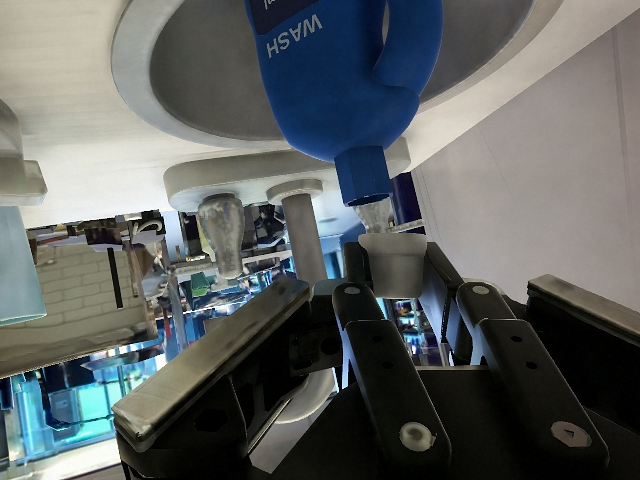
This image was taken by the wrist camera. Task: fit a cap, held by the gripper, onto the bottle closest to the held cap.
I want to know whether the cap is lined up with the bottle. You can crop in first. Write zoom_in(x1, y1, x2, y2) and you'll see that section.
zoom_in(300, 140, 460, 300)
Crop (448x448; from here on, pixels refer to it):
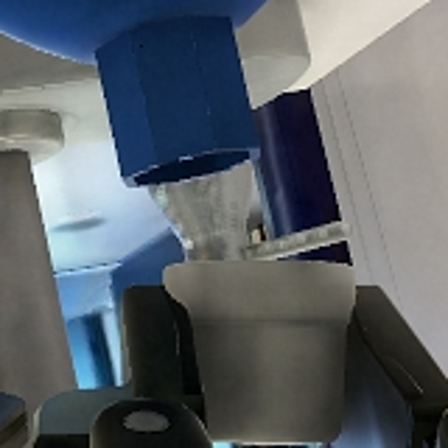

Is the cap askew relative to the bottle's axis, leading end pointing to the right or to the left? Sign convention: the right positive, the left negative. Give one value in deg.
13
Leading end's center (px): [258, 267]
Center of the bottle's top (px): [192, 169]
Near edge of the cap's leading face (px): [258, 259]
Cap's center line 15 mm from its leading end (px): [258, 379]
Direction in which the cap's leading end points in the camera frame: [0.01, -1.00, 0.07]
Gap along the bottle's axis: 15 mm
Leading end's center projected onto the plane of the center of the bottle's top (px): [233, 158]
